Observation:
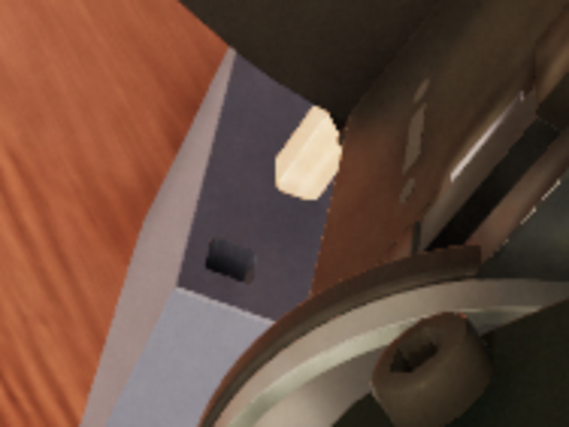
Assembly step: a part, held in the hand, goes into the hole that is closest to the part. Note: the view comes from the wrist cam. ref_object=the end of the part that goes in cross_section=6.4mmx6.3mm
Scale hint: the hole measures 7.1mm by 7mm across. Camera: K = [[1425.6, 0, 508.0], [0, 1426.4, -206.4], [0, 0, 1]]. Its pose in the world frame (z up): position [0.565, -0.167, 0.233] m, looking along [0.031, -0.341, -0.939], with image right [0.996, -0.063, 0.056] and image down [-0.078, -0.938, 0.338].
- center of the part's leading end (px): (293, 182)
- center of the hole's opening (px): (231, 260)
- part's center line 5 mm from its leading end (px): (312, 157)
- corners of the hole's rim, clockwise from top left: (212, 235), (257, 252), (251, 285), (204, 268)
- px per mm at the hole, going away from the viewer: 4.6
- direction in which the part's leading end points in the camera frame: [-0.55, 0.78, 0.30]
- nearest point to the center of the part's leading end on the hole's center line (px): (270, 185)
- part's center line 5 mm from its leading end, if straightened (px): (308, 154)
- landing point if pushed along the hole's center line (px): (255, 256)

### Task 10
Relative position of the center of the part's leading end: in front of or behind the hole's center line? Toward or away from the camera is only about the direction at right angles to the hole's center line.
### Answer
behind

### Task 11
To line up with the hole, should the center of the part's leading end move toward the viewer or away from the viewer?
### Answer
toward

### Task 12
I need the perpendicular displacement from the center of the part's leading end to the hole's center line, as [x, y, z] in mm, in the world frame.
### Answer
[-2.8, 1.6, 2.5]

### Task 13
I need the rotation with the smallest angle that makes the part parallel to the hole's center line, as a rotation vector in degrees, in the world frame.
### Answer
[-2, 1, 7]

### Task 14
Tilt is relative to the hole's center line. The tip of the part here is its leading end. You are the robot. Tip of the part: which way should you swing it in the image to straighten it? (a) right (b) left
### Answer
a

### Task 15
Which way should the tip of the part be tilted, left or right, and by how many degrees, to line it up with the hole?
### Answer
Right, 7 degrees

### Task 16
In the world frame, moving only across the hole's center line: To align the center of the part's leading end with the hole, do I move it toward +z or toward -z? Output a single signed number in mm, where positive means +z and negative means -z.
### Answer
2
